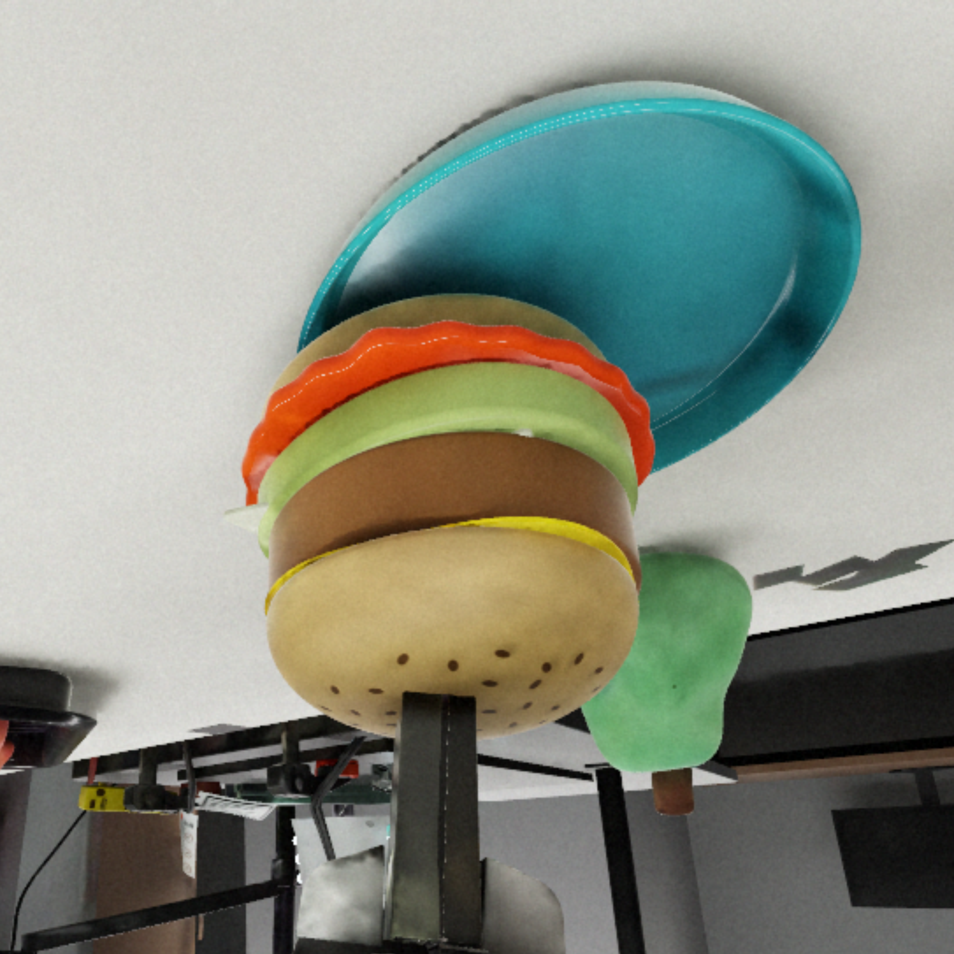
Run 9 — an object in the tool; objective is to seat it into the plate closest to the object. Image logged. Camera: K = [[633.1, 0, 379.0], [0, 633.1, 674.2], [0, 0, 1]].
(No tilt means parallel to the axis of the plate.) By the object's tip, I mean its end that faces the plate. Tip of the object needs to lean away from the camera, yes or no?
No
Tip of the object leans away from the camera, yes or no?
Yes
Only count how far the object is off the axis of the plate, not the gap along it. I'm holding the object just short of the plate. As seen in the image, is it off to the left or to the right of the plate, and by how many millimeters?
To the left, 24 mm
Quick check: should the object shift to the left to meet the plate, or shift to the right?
It should shift to the right.
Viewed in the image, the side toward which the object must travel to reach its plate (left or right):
Right
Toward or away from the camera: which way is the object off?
Away from the camera
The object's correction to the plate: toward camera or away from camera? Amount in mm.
Toward camera, 2 mm.
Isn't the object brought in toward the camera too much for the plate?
No
